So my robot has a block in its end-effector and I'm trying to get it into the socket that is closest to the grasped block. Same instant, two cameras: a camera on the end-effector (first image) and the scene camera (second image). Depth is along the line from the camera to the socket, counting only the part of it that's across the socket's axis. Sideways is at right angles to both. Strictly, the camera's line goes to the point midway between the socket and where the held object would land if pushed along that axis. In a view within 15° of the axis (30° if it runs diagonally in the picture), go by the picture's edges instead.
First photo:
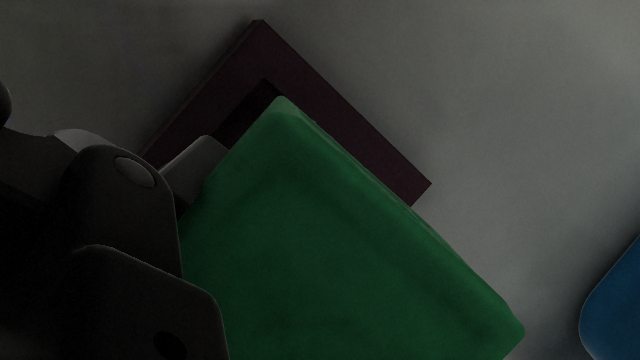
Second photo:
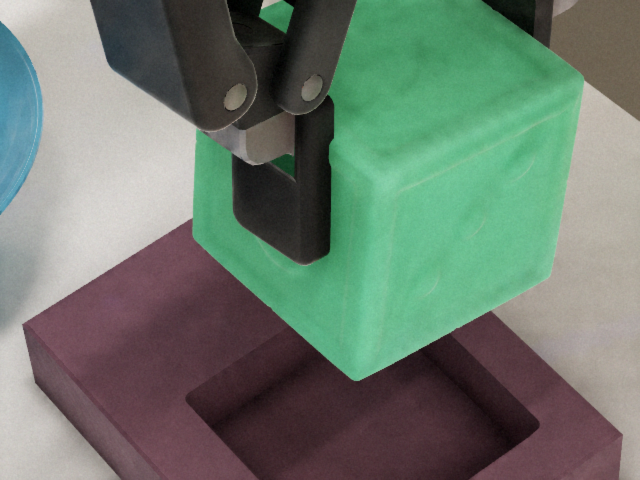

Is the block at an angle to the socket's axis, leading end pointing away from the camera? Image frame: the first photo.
Yes
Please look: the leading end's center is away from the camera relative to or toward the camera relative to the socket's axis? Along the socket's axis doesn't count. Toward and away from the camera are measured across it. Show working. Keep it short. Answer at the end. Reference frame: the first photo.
The first photo: leading end at [290, 244], socket at [270, 194]
The second photo: leading end at [370, 259], socket at [361, 410]
Let g be the gap along the axis, d the offset away from the first photo's camera, and s the offset to the right in the first photo
s ≈ -1.6 mm
In the first photo it looks 13.4 mm out along the axis: 0.33 g + 0.94 d + 0.01 s = 13.4
In the second photo it looks 31.1 mm out along the axis: 0.57 g - 0.21 d - 0.8 s = 31.1
Solving: g = 51.0 mm, d = -3.6 mm
Answer: Toward
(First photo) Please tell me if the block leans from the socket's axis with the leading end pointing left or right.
Right
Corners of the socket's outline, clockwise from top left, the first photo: [264, 74], [381, 182], [275, 300], [147, 207]
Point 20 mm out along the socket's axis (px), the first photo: [280, 213]
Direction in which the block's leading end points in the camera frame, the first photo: [-0.06, -0.21, 0.98]
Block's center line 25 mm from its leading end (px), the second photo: [378, 166]
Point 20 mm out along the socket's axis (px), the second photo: [359, 358]
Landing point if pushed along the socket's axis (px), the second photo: [376, 400]
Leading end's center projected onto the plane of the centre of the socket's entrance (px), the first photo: [261, 187]
